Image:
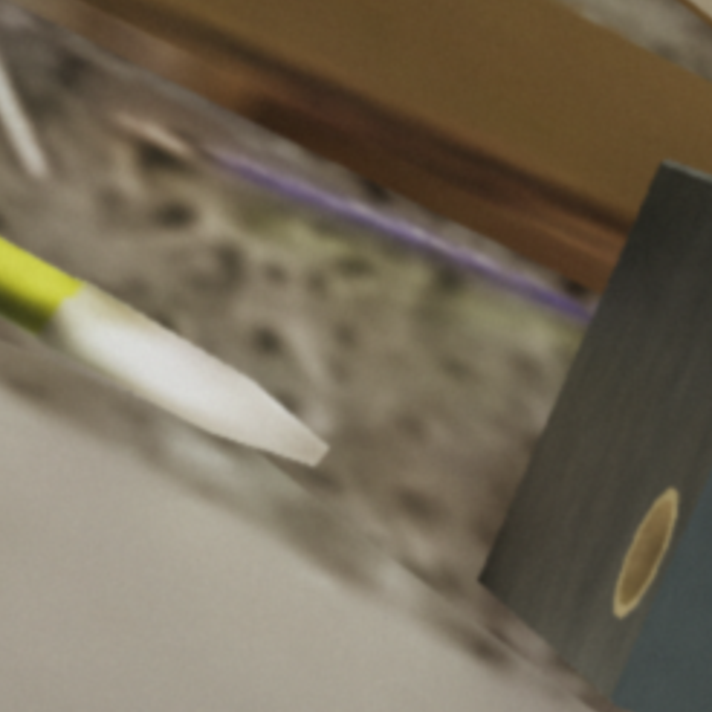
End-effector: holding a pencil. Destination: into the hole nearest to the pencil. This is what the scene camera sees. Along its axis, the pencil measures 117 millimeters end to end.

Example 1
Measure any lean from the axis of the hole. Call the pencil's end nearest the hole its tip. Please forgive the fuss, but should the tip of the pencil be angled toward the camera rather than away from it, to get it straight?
No

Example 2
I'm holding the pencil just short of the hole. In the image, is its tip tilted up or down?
Down

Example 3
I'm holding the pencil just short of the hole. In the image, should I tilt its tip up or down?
Up

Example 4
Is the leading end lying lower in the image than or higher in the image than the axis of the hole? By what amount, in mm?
3.1 mm lower

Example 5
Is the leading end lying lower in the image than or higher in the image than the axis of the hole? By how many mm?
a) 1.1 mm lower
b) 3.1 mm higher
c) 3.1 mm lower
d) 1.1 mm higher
c

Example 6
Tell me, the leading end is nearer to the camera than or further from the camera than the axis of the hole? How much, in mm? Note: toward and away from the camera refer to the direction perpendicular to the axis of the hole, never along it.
3.8 mm further

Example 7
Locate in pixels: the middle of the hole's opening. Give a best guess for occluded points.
(645, 552)

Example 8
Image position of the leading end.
(323, 456)

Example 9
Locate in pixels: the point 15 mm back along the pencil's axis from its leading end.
(159, 365)

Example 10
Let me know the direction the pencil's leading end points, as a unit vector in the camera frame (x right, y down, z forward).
[0.87, 0.47, 0.17]

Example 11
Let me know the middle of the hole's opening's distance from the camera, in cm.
45.2 cm

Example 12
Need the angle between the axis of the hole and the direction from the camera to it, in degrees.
77

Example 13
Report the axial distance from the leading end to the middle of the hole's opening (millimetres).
26.8

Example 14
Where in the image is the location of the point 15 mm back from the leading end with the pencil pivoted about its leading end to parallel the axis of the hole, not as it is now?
(152, 384)

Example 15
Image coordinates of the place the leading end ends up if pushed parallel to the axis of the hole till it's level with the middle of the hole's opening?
(621, 583)
